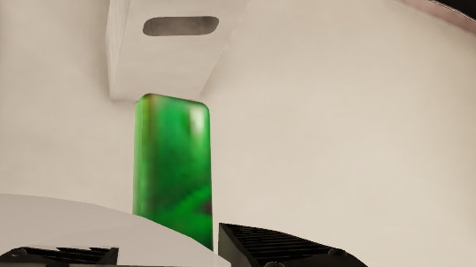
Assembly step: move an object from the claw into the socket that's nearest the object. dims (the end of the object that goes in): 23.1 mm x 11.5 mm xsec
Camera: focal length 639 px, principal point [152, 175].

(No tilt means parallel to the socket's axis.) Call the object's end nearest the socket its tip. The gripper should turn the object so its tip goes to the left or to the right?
So the tip goes to the left.
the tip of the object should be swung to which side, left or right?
left
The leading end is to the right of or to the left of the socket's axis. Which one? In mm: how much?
left, 5.3 mm
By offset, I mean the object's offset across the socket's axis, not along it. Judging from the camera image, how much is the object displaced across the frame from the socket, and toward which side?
5.3 mm toward the left
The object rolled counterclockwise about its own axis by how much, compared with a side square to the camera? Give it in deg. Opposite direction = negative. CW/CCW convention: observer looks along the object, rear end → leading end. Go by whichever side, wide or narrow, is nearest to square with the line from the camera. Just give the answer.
-19
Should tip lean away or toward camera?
toward
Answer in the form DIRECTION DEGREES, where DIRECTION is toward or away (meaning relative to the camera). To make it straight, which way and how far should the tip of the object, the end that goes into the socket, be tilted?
toward 8
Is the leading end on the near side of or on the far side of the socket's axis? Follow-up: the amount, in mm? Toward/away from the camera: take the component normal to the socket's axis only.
far side, 3.0 mm
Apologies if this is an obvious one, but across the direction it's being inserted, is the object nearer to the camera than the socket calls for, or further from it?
further
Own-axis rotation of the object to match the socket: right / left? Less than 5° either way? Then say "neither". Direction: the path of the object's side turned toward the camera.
left
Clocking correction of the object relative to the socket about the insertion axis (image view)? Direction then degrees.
CCW 11 deg
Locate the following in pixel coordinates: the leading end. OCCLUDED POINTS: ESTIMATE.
[172, 101]
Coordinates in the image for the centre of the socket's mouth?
[180, 26]
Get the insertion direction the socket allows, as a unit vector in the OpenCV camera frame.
[-0.09, -0.96, 0.26]
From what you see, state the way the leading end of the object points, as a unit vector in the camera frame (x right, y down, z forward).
[0.03, -0.92, 0.38]
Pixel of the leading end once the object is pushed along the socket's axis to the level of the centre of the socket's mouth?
[164, 32]
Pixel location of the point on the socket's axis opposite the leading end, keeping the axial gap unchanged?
[188, 95]
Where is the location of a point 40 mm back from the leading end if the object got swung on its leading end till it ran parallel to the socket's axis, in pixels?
[186, 227]
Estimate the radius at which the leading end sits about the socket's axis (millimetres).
6.1 mm
